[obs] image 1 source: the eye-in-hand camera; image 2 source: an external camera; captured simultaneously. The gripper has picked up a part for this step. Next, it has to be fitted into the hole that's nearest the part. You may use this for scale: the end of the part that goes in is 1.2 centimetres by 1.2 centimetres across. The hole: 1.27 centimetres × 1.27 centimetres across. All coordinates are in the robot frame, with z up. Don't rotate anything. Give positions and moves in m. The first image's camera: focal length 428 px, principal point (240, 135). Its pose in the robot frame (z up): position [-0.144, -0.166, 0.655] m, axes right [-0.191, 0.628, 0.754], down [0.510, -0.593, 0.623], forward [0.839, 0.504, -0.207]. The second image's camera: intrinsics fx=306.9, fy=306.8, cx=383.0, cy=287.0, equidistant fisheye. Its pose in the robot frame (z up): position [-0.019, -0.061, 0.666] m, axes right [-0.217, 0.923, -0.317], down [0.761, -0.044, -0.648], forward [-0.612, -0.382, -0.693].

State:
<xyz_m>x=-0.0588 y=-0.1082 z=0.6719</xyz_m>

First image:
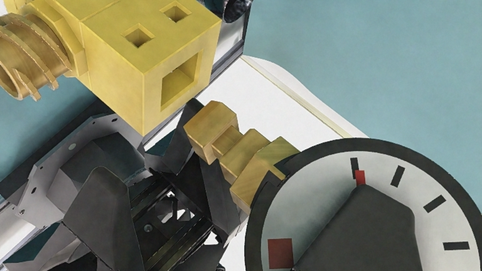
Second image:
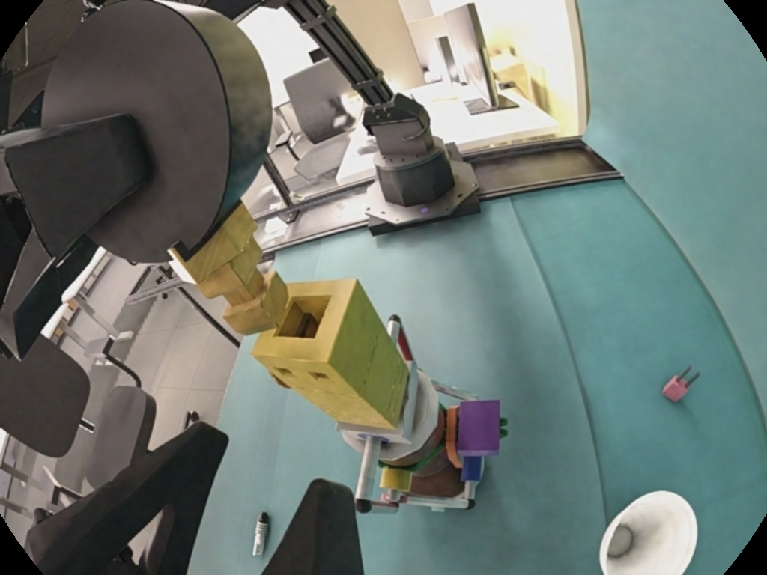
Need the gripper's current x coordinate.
-0.0588 m
